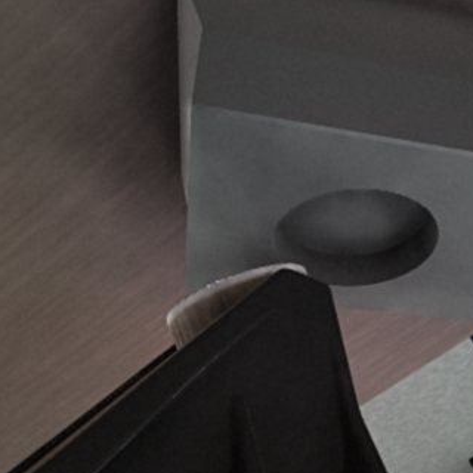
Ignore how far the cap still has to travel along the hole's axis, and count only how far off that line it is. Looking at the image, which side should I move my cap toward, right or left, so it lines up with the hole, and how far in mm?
Right, 25.0 mm
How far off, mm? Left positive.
25.0 mm
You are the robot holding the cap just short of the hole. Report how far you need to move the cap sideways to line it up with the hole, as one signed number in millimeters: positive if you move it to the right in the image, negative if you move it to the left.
+25.0 mm
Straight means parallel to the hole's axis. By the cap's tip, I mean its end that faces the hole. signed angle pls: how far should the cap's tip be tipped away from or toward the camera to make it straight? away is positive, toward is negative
+16.6°
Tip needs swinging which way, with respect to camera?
Away from the camera.
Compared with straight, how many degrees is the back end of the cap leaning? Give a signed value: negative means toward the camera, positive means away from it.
+16.6°
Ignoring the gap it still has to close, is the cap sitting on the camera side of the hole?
No
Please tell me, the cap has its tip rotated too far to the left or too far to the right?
Too far to the left.
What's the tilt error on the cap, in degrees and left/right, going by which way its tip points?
22.1° left
